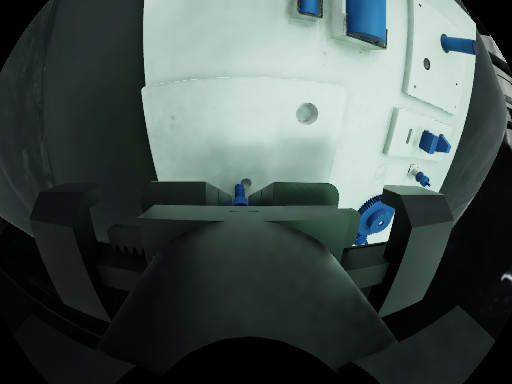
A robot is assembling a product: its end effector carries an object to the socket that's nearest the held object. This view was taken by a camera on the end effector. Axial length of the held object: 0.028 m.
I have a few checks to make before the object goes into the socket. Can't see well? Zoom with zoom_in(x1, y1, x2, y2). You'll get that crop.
zoom_in(190, 160, 290, 260)
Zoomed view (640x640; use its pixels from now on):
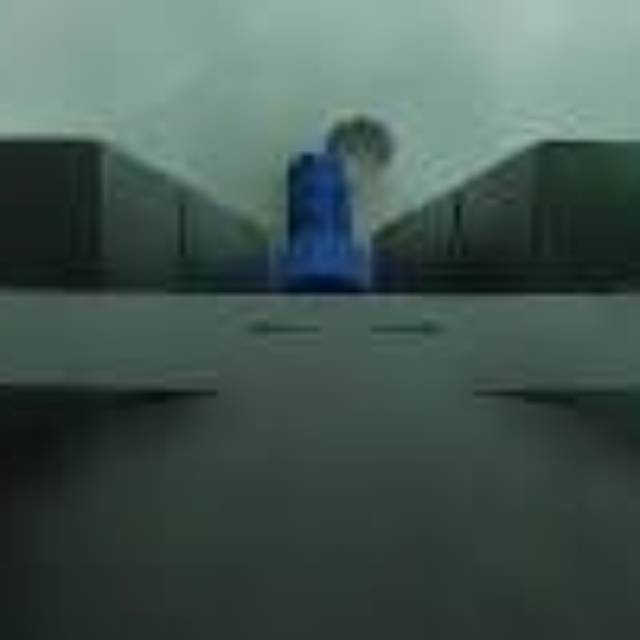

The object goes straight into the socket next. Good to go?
Not yet. Shift the object 5.8 mm right and 2.9 mm closer to the camera. Then push it straight in.

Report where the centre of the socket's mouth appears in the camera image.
x=359, y=149

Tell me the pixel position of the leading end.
x=316, y=177

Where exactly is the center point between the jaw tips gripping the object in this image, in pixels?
x=332, y=271

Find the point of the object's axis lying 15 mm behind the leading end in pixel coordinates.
x=319, y=247

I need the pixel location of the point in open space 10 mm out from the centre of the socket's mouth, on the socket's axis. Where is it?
x=363, y=192

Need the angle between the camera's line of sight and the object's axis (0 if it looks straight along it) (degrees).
34.3

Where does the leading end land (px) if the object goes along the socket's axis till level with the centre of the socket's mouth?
x=316, y=170
